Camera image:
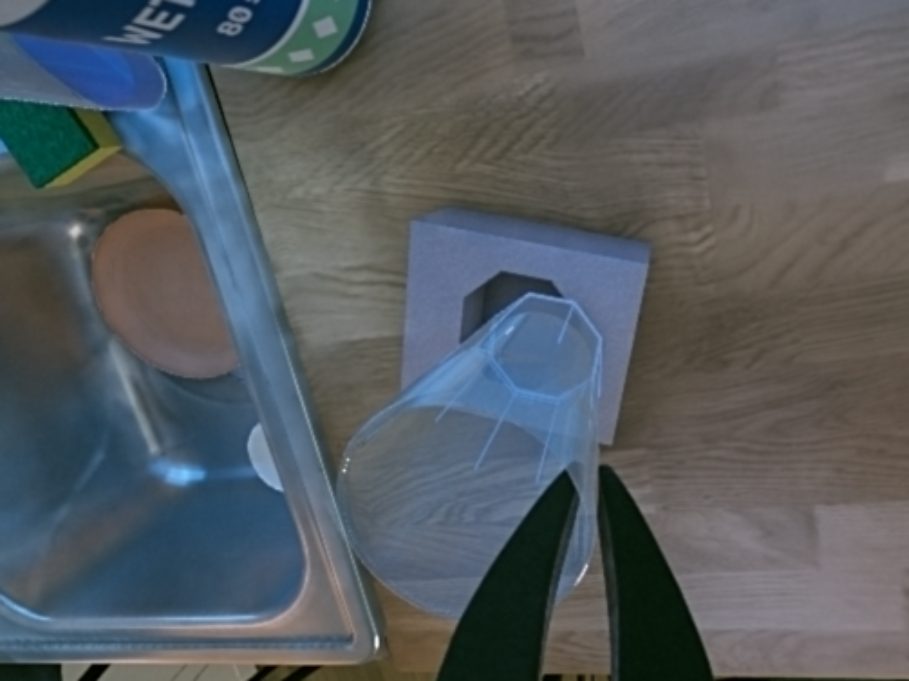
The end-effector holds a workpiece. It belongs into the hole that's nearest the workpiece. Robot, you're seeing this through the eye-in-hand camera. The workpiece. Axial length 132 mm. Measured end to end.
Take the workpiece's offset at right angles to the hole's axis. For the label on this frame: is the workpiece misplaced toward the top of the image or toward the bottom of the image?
Bottom
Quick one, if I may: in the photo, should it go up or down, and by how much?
Up, 6.4 mm
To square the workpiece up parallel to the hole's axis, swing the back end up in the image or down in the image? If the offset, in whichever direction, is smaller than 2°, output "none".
none
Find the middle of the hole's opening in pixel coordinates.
[518, 332]
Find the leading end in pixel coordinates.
[544, 347]
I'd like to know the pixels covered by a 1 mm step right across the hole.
1.8
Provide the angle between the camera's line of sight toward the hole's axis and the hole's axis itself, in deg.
26°
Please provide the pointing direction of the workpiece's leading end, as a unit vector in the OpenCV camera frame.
[0.15, -0.29, 0.95]
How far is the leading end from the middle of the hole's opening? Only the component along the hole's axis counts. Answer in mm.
3.0 mm
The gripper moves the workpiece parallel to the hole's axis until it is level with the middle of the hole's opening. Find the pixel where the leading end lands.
[546, 345]
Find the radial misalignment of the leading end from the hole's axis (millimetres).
16.2 mm
